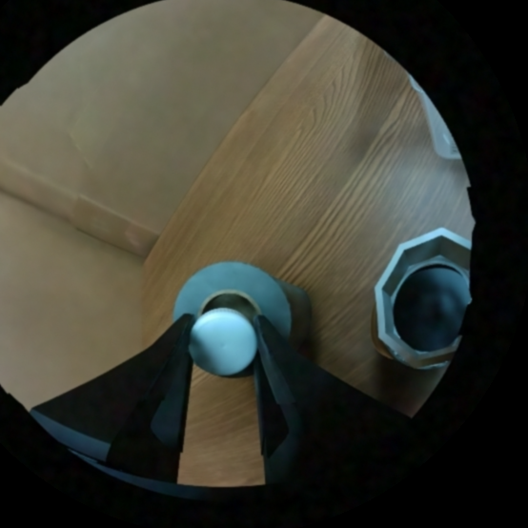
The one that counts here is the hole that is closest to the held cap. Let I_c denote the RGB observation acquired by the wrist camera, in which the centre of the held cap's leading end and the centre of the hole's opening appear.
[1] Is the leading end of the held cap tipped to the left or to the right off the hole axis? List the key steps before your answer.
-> Leading end at (223, 338)
10 mm back along its center line: (223, 342)
If it were straight, that would be at (217, 342)
The difference has a component of 5.2 px to the right
At about 2.21 px/mm, that's 5.2 / 2.21 = 2.4 mm
Its rear end leans asin(2.4 / 10) = 14° that way, so its leading end points to the left
So: Left

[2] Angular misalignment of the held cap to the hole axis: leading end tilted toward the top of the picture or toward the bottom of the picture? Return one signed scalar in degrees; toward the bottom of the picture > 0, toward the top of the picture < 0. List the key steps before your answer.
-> Leading end at (223, 338)
10 mm back along its center line: (223, 342)
If it were straight, that would be at (217, 342)
The difference has a component of 0.3 px toward the top of the picture
At about 2.1 px/mm, that's 0.3 / 2.1 = 0.1 mm
Its rear end leans asin(0.1 / 10) = 1° that way, so its leading end points toward the bottom of the picture
So: 1

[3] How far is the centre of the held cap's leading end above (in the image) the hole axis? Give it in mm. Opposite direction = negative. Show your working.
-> Leading end at (223, 338), hole at (228, 322)
Gap along the axis ≈ 10.8 mm
Pushed straight in, it lands at (228, 333)
Its miss has a component of 11.9 px toward the bottom of the picture
Scale that way ≈ 1.79 px/mm
Offset = 11.9 / 1.79 = 6.6 mm
So: -6.6
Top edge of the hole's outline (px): (228, 293)
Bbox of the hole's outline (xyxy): [200, 293, 258, 349]
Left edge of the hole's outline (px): (200, 320)
